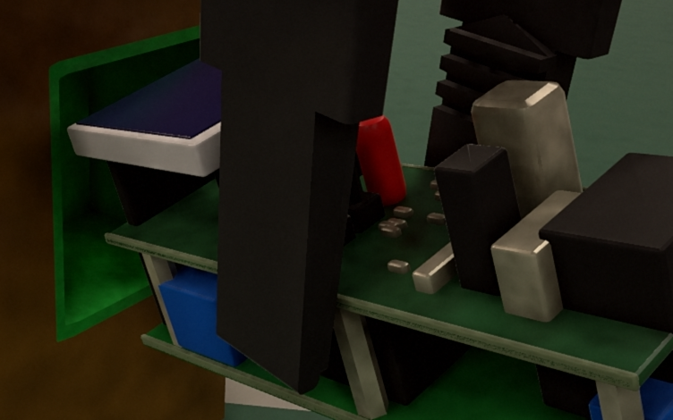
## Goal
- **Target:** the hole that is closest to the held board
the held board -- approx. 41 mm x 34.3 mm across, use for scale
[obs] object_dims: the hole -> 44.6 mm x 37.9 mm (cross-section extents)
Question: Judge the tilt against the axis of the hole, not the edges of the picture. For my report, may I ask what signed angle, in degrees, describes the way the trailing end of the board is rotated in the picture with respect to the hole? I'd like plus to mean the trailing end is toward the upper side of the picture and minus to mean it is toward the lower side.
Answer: +5°
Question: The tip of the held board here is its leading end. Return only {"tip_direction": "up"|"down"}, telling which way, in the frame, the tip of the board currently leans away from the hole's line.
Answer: {"tip_direction": "down"}
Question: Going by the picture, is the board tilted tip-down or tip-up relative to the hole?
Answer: tip-down
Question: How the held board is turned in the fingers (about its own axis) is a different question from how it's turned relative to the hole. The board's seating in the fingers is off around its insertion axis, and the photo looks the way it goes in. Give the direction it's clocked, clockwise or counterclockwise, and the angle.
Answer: counterclockwise, 14°
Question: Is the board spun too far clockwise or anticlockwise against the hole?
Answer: anticlockwise
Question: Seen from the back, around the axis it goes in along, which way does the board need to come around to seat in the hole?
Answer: Clockwise
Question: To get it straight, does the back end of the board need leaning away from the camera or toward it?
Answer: Away from the camera
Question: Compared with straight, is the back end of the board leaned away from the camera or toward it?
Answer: Toward the camera
